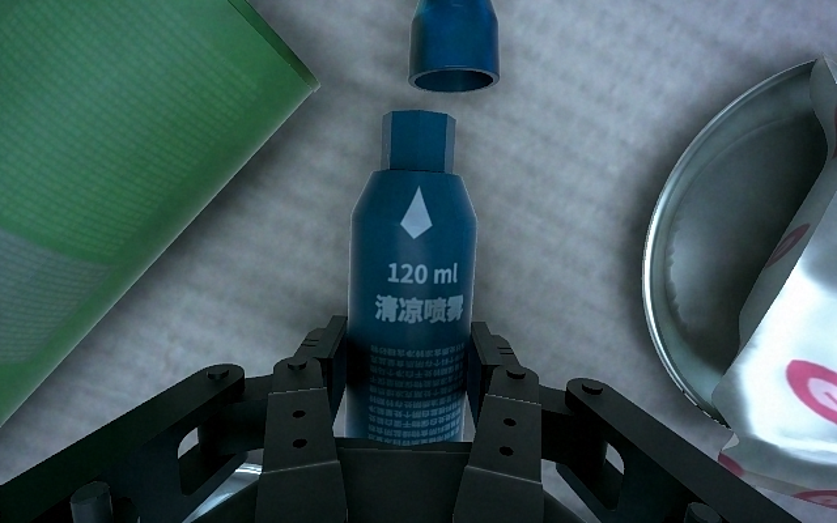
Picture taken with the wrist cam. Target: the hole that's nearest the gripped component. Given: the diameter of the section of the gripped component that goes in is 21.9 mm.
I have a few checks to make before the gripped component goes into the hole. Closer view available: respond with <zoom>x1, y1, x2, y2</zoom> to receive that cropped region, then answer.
<zoom>220, 50, 630, 460</zoom>
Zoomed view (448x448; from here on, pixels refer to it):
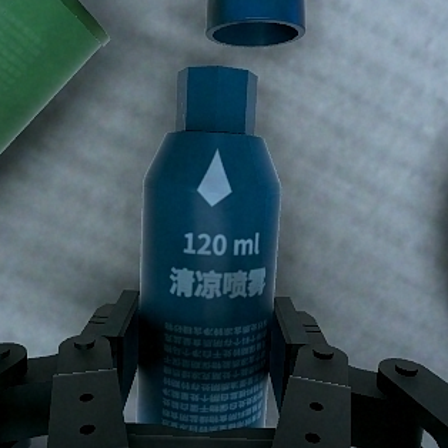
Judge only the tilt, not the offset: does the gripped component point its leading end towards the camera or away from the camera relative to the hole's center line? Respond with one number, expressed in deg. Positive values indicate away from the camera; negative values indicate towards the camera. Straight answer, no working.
0
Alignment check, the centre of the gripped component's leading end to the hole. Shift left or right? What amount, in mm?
Right, 10.9 mm
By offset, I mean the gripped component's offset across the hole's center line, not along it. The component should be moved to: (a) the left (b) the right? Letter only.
b
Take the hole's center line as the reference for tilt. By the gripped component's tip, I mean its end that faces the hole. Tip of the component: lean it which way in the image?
Left
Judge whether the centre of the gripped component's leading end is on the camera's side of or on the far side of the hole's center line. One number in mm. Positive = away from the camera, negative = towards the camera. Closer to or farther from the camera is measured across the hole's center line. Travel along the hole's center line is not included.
-0.5
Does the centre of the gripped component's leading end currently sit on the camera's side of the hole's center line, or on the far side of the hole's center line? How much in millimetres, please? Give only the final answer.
Camera's side, 0.5 mm
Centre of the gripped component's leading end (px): [217, 74]
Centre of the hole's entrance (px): [255, 35]
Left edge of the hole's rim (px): [212, 35]
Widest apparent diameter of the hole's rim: 85 px
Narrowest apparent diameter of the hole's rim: 24 px
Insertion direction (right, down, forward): [0.00, -0.99, -0.14]
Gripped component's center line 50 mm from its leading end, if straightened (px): [218, 241]
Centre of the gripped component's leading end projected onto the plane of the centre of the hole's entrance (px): [217, 35]
